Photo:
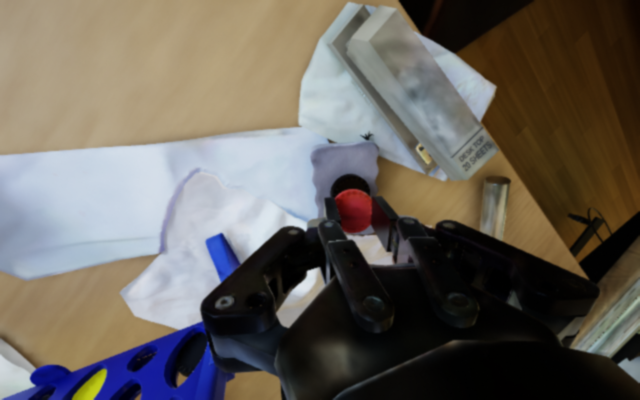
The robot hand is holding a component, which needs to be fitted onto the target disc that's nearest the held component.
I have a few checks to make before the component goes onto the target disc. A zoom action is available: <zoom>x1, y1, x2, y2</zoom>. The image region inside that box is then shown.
<zoom>300, 140, 400, 240</zoom>
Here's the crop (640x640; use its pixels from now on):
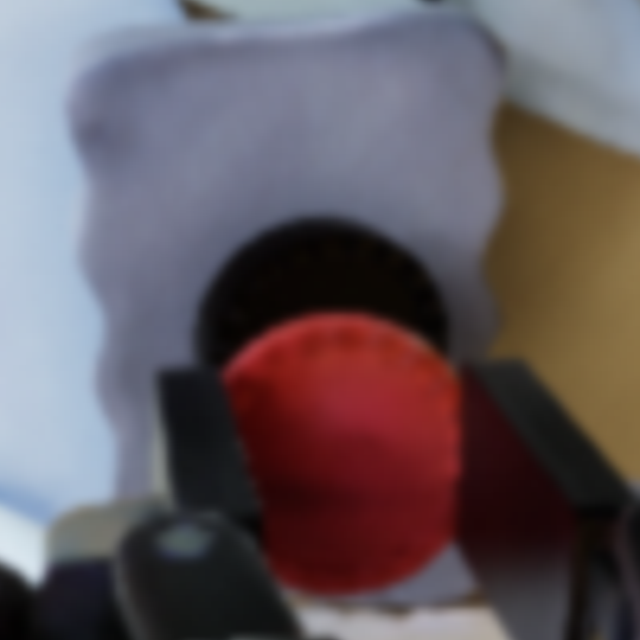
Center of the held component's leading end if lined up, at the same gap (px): (386, 412)
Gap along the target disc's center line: 19 mm
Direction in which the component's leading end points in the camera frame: [-0.06, -0.24, 0.97]
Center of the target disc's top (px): (331, 352)
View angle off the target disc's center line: 29°
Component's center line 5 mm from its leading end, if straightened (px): (351, 466)
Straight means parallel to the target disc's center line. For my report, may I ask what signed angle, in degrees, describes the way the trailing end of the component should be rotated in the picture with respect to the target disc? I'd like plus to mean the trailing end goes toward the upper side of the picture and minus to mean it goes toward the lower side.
-9°
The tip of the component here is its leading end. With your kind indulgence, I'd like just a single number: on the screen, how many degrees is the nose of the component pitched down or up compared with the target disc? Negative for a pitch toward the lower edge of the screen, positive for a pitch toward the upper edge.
-9°
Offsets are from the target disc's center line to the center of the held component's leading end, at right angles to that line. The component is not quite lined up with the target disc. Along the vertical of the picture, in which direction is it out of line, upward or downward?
Downward
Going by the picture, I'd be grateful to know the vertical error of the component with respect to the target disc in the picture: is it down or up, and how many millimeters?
Down, 4 mm
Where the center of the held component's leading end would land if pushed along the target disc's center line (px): (285, 385)
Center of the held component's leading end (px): (336, 447)
